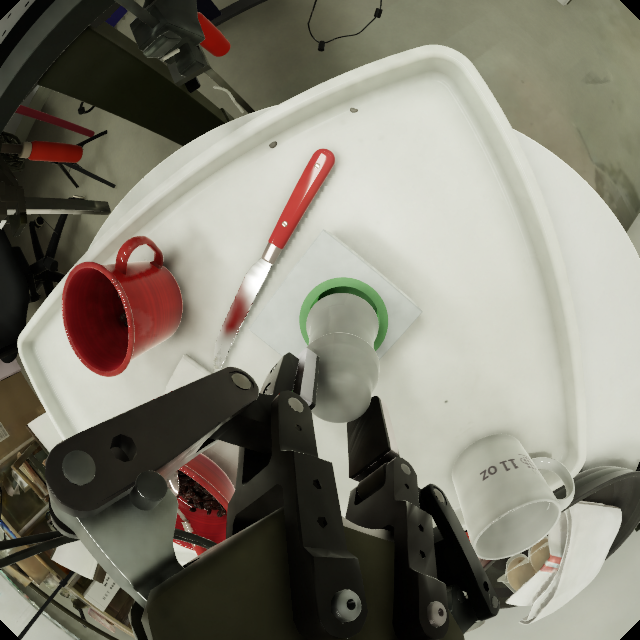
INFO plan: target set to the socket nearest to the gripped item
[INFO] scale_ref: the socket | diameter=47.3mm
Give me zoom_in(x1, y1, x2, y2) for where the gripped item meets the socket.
zoom_in(210, 230, 400, 420)
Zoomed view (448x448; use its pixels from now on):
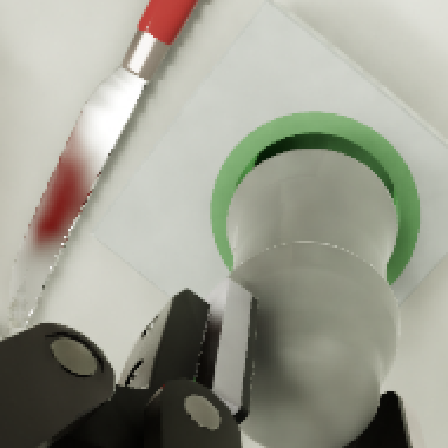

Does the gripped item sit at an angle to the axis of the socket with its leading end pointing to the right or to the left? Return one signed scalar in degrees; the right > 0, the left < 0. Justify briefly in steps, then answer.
Leading end at (312, 226)
50 mm back along its center line: (305, 340)
If it were straight, that would be at (294, 292)
The difference has a component of 10.8 px to the right
At about 5.06 px/mm, that's 10.8 / 5.06 = 2.1 mm
Its rear end leans asin(2.1 / 50) = 2° that way, so its leading end points to the left
Answer: -2

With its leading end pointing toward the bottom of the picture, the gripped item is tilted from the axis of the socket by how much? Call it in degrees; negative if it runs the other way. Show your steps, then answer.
Leading end at (312, 226)
50 mm back along its center line: (305, 340)
If it were straight, that would be at (294, 292)
The difference has a component of 49.4 px toward the bottom of the picture
At about 4.67 px/mm, that's 49.4 / 4.67 = 10.6 mm
Its rear end leans asin(10.6 / 50) = 12° that way, so its leading end points toward the top of the picture
Answer: -12

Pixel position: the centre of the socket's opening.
(314, 217)

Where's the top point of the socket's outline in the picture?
(315, 132)

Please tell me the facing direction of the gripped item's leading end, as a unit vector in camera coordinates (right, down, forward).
[0.09, -0.44, 0.89]

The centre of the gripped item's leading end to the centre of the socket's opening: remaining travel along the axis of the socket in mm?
Unclear from nearly end-on: probably 7 to 28 mm. A look from the side would settle it.

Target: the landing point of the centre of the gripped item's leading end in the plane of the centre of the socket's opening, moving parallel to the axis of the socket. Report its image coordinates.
(315, 214)

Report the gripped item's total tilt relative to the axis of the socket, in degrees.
12
